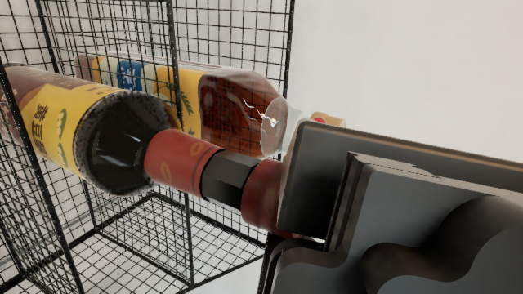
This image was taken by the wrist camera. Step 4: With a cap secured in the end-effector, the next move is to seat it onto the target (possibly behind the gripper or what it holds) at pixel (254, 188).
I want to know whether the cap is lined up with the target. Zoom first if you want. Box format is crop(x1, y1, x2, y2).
crop(190, 140, 300, 250)
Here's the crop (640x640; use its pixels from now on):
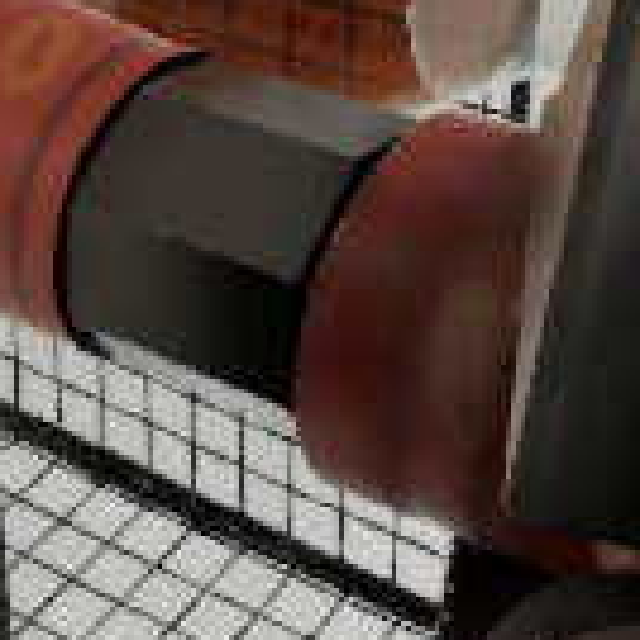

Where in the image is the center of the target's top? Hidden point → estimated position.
[376, 284]

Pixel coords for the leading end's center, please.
[391, 291]

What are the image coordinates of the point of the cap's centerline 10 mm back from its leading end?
[501, 331]

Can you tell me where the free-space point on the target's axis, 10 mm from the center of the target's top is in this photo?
[489, 324]

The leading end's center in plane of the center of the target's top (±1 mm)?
yes

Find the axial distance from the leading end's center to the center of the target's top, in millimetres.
0 mm

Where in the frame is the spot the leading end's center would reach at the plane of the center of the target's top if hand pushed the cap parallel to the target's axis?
[387, 289]

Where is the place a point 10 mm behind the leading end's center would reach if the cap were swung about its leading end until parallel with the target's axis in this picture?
[502, 331]

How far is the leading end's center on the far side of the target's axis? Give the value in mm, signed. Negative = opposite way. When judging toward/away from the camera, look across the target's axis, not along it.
2

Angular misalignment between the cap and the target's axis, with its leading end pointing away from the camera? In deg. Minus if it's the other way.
1
